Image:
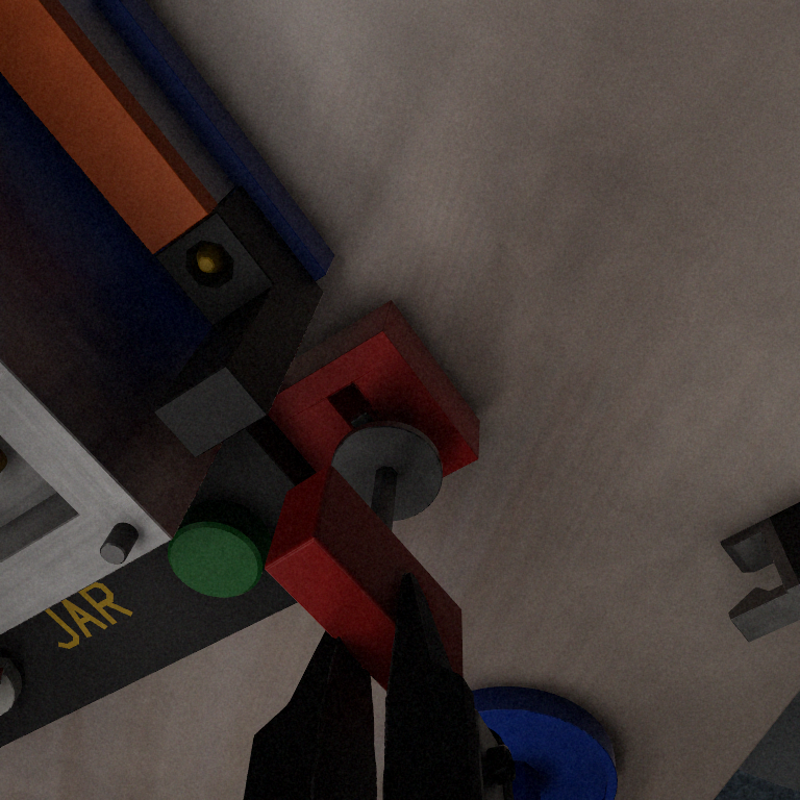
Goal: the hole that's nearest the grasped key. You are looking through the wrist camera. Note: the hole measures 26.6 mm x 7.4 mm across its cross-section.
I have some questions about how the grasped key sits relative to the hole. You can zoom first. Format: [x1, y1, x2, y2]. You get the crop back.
[180, 290, 650, 760]
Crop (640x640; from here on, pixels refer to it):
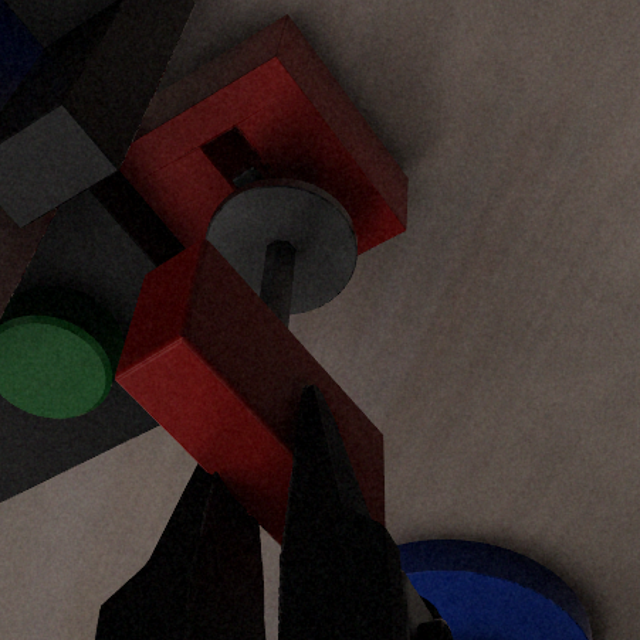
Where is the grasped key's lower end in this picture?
(285, 208)
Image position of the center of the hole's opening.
(262, 191)
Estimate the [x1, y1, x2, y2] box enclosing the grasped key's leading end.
[236, 155, 334, 259]
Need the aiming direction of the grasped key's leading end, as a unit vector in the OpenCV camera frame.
[0.05, -0.46, 0.89]
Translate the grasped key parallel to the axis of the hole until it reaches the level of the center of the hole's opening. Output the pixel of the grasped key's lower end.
(288, 197)
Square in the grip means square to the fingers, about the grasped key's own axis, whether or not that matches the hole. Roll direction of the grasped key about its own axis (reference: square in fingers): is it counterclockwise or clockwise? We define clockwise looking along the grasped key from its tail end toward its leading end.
Counterclockwise
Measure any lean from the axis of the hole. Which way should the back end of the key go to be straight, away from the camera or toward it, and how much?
Away from the camera, 2.6 degrees.
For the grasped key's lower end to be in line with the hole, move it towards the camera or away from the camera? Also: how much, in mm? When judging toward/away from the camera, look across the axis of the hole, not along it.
0 mm
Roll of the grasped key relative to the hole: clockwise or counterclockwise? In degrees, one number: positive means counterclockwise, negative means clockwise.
2.2
